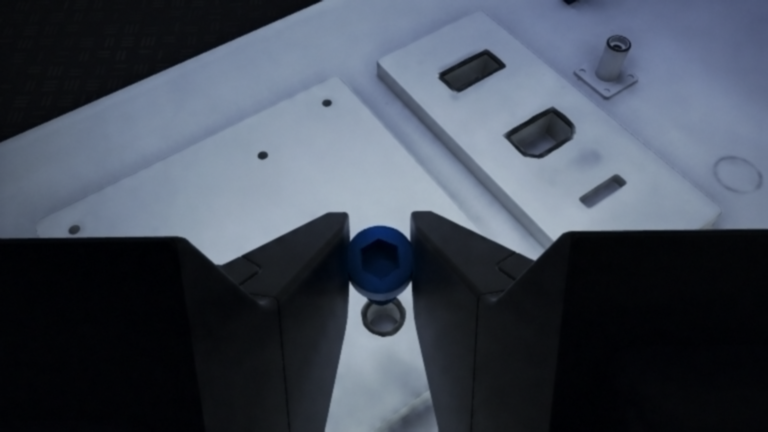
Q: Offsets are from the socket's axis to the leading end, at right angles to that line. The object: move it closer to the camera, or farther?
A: Farther
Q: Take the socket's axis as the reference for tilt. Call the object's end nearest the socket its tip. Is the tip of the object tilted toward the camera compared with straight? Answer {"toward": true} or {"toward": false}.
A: {"toward": false}
